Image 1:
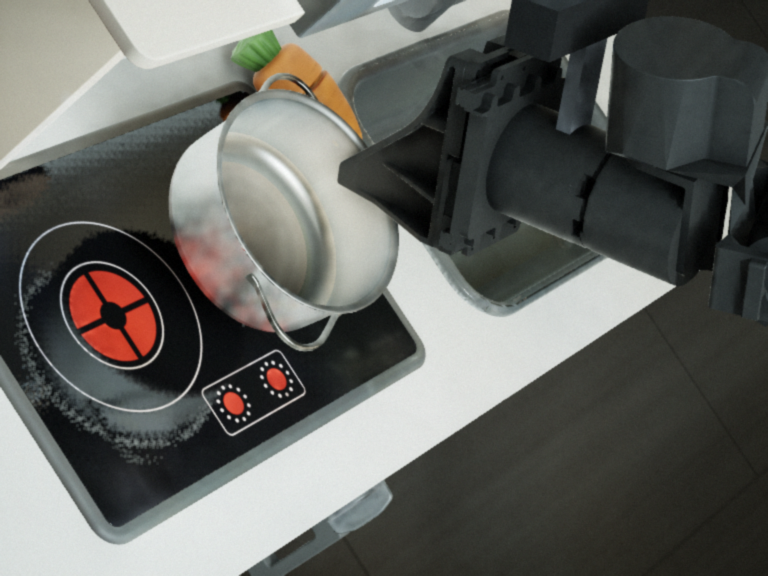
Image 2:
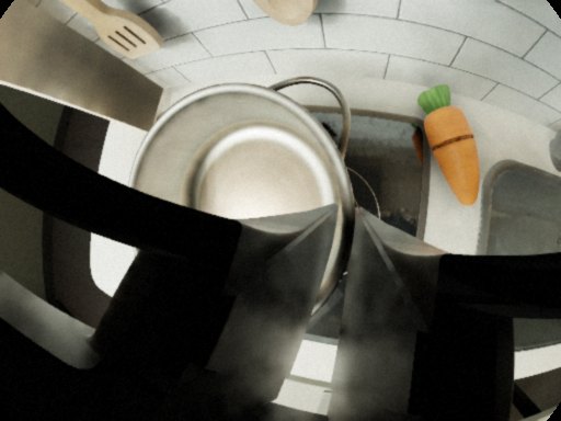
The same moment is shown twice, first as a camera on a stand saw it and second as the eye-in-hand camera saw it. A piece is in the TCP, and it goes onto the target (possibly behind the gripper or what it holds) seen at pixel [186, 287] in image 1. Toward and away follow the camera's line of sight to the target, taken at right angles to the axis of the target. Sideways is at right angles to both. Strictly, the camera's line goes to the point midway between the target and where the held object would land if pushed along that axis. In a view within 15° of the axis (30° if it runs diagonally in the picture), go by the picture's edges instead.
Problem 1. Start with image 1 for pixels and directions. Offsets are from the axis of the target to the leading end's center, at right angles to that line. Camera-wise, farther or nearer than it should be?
Farther
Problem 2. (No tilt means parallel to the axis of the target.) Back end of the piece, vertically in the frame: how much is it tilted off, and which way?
8°, down
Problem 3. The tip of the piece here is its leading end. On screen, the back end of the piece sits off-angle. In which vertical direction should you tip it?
Up
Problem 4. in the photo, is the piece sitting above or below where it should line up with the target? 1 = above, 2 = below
1
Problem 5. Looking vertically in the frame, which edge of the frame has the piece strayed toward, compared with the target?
The top edge
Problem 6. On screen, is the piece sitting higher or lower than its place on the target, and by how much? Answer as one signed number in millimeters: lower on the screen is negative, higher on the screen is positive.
+1 mm
